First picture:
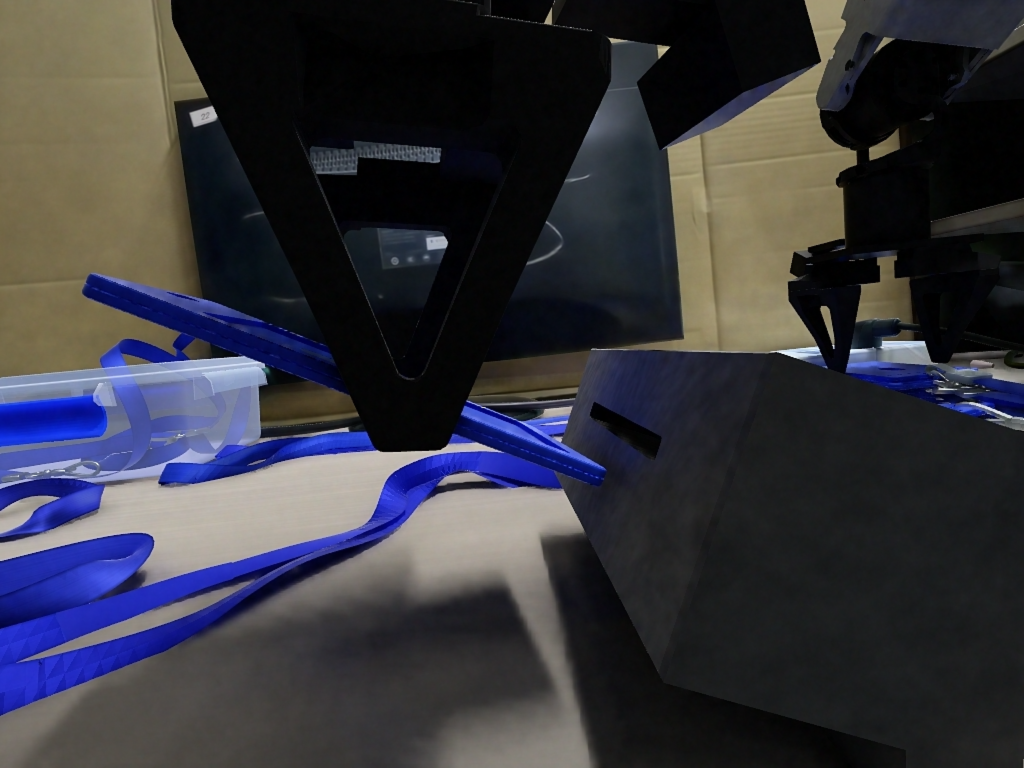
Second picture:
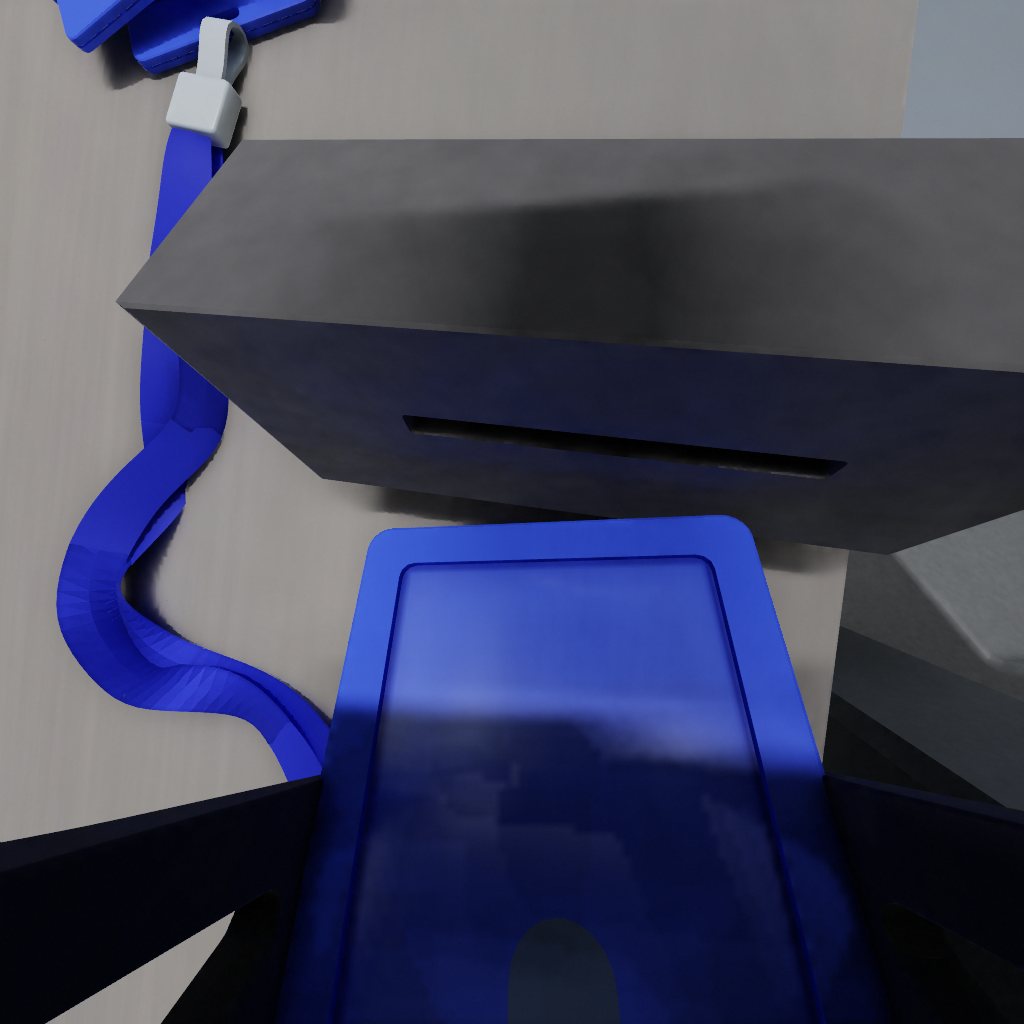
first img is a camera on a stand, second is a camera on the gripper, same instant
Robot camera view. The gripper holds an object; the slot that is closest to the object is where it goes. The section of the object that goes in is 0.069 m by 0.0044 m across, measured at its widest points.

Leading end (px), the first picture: (561, 451)
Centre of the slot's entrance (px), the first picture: (616, 424)
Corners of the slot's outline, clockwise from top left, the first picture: (593, 401), (662, 437), (653, 462), (589, 416)
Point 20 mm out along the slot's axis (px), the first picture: (547, 403)
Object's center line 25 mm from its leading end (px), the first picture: (483, 421)
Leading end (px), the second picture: (548, 525)
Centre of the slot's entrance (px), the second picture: (605, 445)
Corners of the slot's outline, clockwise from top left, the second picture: (400, 414), (851, 462), (825, 479), (410, 433)
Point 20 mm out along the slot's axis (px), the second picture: (592, 561)
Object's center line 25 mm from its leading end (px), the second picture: (552, 667)
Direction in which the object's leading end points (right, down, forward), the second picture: [0.02, -0.88, 0.47]
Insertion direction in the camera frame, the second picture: [0.18, -0.91, 0.36]
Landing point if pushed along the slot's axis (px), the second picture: (555, 476)
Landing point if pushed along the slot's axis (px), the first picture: (596, 461)
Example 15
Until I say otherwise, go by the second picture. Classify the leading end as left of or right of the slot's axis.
Left
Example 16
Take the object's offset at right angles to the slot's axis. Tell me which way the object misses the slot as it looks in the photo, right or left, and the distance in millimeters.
Left, 8.0 millimeters
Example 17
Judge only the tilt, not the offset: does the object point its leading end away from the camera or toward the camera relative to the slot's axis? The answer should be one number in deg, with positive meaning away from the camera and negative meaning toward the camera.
5
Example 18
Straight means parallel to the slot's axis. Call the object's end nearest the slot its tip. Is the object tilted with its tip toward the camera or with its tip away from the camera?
It's tilted 5° with its tip away from the camera.
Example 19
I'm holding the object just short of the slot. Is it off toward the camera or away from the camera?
It's off away from the camera.
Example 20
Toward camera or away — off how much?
12.6 mm away from the camera.
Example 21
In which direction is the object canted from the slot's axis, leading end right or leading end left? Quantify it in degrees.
Left, 10°
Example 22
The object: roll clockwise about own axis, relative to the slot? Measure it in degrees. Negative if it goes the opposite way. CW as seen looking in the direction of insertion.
-3
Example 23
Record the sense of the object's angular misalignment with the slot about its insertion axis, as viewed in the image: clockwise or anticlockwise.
anticlockwise
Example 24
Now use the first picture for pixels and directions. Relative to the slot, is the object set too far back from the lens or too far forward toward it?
Too far back from the lens, 9.2 mm.
